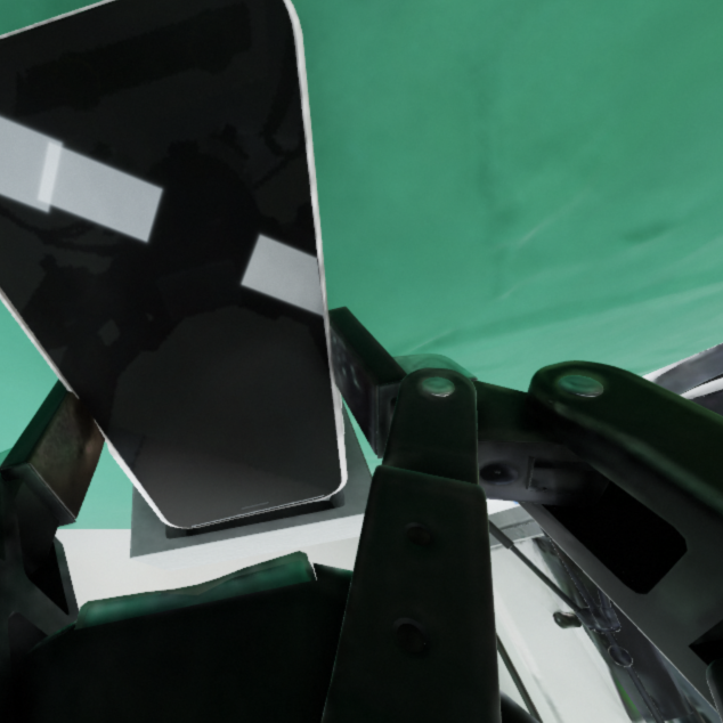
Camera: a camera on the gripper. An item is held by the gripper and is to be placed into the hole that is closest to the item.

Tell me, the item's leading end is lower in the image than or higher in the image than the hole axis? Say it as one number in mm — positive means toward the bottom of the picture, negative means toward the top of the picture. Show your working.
Leading end at [256, 504], hole at [253, 507]
Gap along the axis ≈ 3.5 mm
Pushed straight in, it lands at [257, 506]
Its miss has a component of 1.5 px toward the top of the picture
Scale that way ≈ 2.51 px/mm
Offset = 1.5 / 2.51 = 0.6 mm
Answer: -0.6

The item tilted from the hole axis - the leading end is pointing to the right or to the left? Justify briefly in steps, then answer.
Leading end at [256, 504]
50 mm back along its center line: [226, 424]
If it were straight, that would be at [240, 462]
The difference has a component of 15.3 px to the left
At about 3.15 px/mm, that's 15.3 / 3.15 = 4.9 mm
Its back end leans asin(4.9 / 50) = 6° that way, so its leading end points to the right
Answer: Right

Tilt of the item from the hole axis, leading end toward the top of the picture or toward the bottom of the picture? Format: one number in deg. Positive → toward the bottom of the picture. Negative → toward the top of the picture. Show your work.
Leading end at [256, 504]
50 mm back along its center line: [226, 424]
If it were straight, that would be at [240, 462]
The difference has a component of 41.4 px toward the top of the picture
At about 3.02 px/mm, that's 41.4 / 3.02 = 13.7 mm
Its back end leans asin(13.7 / 50) = 16° that way, so its leading end points toward the bottom of the picture
Answer: 16

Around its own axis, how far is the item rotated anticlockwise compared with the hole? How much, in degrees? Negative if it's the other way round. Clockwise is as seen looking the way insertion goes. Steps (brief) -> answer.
Across its leading end, its midline runs from [187, 520] to [327, 487]
Matched to the hole, that would run from [187, 519] to [328, 488]
So it's rolled about 1° anticlockwise
Answer: 1
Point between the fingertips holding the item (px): [207, 354]
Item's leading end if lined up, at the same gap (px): [252, 505]
